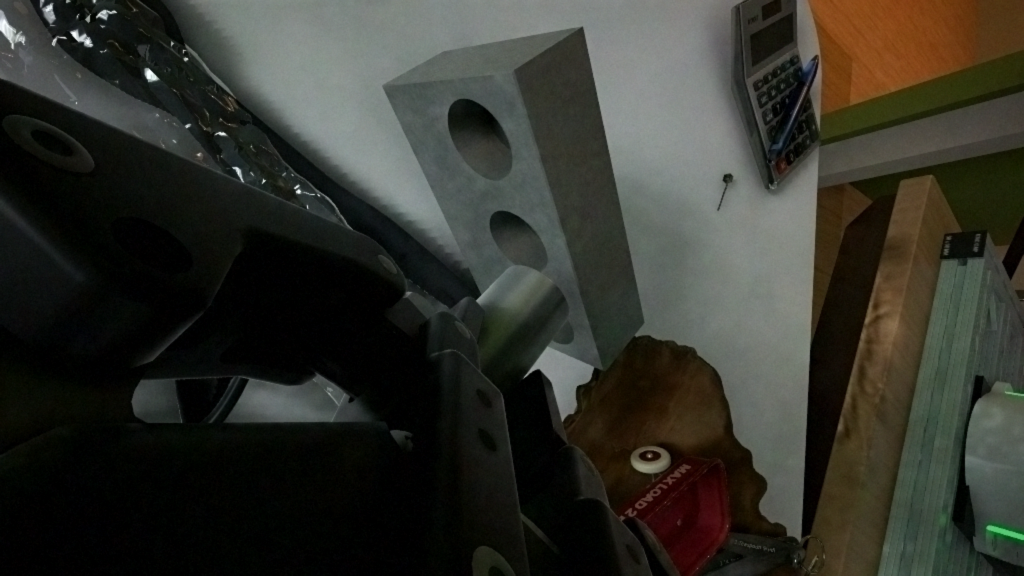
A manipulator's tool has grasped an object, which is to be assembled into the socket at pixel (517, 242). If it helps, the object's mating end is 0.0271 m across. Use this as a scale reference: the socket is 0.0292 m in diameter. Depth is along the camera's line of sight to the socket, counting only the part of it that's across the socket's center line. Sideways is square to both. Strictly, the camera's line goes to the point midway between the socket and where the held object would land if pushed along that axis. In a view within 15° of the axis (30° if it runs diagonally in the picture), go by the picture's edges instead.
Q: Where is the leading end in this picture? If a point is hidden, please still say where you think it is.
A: (536,295)
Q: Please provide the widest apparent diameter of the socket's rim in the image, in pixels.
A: 76
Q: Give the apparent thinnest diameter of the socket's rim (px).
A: 38
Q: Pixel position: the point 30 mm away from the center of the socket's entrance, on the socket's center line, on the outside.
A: (463,291)
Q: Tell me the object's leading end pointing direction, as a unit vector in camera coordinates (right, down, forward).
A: [0.58, -0.64, 0.50]
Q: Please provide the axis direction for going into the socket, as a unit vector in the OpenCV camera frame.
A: [0.65, -0.62, 0.44]
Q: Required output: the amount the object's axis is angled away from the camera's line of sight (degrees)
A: 58
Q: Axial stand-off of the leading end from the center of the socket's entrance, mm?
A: 18 mm
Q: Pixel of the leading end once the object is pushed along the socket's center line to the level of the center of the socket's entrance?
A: (567,264)
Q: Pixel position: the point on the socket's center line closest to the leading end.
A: (486,270)
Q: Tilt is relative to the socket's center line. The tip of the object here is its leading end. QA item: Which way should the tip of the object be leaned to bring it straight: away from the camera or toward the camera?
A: The tip should be leaned 4° toward the camera.
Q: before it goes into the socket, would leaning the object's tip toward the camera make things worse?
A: no
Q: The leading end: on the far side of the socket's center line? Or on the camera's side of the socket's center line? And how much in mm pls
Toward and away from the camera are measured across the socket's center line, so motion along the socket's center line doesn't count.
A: 15 mm to the camera's side
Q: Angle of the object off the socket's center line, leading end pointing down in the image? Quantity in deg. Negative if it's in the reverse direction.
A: -3
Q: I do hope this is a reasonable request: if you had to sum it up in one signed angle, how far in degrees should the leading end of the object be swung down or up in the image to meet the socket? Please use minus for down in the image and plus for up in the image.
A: -3°
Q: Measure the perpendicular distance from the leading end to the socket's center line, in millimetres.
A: 24
